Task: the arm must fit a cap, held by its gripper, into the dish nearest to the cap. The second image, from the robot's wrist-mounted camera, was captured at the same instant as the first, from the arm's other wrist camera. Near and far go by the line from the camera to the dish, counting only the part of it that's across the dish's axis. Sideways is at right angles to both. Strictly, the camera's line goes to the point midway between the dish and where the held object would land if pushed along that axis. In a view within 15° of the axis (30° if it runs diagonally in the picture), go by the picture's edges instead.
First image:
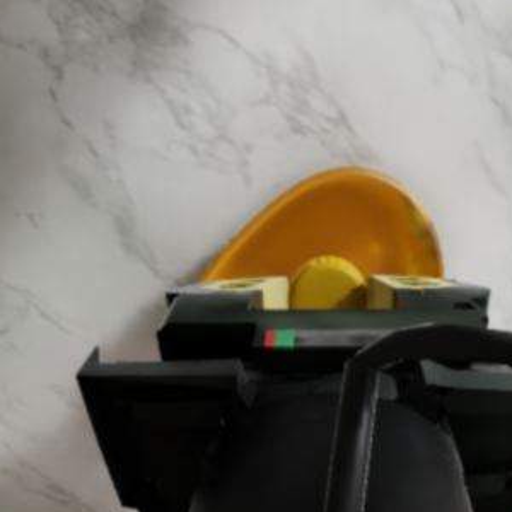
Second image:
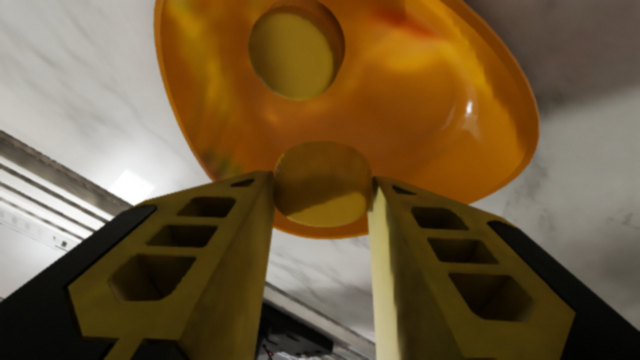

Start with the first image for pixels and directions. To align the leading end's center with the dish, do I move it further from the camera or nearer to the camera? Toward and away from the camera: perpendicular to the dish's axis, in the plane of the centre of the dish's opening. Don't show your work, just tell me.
Further
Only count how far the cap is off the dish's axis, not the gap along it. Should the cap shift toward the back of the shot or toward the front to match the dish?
Toward the back
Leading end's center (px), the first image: (327, 294)
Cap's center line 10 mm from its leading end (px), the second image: (322, 199)
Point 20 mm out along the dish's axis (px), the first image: (336, 330)
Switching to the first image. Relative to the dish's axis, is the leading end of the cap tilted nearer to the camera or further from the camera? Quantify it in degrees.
Further, 12°
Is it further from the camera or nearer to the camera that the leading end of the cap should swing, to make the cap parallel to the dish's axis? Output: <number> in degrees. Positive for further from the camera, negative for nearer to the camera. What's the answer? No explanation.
-12
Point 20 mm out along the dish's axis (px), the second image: (310, 186)
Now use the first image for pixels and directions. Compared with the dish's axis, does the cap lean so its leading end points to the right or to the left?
Right
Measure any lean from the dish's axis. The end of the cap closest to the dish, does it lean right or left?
It leans right.
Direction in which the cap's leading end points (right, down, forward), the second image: [0.04, -0.81, 0.59]
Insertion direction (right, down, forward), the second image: [0.22, -0.69, 0.69]
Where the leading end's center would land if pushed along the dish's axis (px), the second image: (327, 160)
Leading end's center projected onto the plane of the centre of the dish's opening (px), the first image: (324, 288)
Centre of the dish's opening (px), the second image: (325, 140)
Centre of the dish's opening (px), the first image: (326, 307)
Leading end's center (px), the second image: (323, 173)
